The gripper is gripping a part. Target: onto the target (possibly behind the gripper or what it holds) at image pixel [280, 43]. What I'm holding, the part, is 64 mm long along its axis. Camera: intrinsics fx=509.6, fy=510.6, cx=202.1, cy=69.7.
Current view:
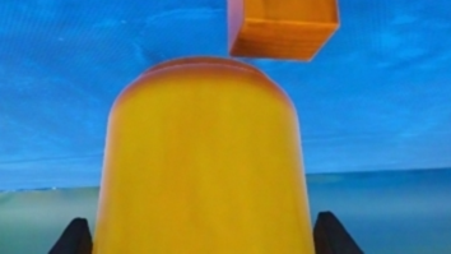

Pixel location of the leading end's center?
(203, 92)

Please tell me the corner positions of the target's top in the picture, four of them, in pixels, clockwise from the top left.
(244, 20), (342, 26), (310, 62), (227, 58)

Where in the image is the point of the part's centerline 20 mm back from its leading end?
(203, 162)

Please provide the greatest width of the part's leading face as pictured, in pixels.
140

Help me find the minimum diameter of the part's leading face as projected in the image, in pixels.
66

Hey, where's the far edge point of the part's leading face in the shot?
(208, 121)

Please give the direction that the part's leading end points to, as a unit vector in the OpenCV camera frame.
[0.00, -0.86, 0.51]

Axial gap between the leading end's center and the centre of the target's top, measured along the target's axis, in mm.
13.4 mm

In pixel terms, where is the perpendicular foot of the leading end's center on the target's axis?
(283, 89)

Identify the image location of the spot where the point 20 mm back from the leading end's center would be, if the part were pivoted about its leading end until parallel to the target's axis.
(203, 165)

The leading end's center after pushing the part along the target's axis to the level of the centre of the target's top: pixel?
(203, 47)

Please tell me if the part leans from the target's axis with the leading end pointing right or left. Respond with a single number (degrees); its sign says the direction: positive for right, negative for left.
-1

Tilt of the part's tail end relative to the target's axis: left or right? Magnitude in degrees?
1° right

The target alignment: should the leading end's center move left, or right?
right

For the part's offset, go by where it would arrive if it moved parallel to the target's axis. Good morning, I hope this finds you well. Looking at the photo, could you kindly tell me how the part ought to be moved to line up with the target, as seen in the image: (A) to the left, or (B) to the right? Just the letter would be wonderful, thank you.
B

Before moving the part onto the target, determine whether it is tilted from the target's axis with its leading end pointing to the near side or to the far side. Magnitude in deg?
9° to the far side

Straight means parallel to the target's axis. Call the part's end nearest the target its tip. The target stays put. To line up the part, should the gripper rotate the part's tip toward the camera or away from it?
Rotate the tip 9° toward the camera.
